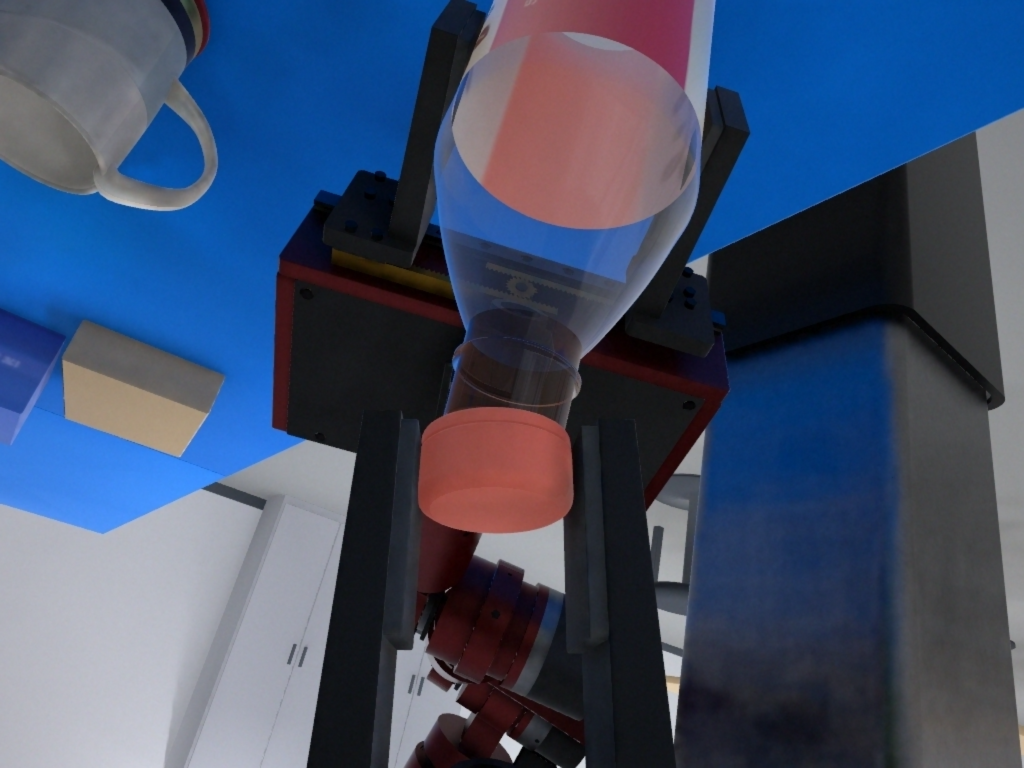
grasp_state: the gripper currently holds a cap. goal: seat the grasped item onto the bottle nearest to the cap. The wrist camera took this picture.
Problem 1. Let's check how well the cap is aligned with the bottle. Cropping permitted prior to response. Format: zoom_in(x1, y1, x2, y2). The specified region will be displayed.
zoom_in(340, 310, 590, 560)
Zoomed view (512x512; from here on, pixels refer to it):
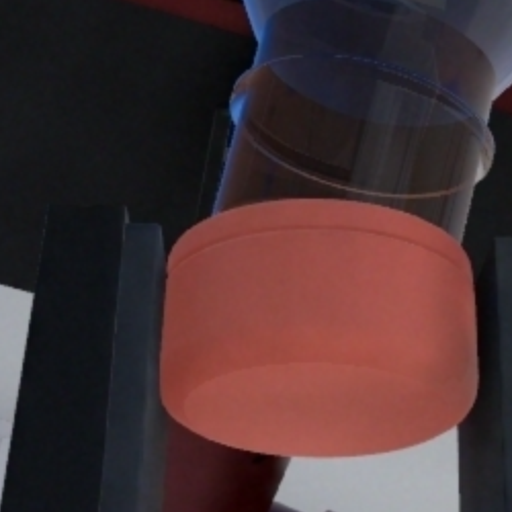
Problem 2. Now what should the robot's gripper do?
Tilt the cap's back end 11.0 deg to the left and 5.9 deg further from the camera, pivoting on its leading end. Shift the cap 0.8 mm to the right and 4.7 mm further from the camera. Then guide it straight on.
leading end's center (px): [319, 267]
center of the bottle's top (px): [332, 250]
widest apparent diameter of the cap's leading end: 303 px
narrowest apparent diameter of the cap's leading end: 134 px
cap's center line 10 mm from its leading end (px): [317, 363]
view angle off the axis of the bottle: 68.6 deg
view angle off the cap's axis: 64.0 deg
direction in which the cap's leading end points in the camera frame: [0.01, -0.86, 0.51]
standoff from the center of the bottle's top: 3.8 mm
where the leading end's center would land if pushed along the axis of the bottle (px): [328, 231]
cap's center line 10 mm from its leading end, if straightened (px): [296, 363]
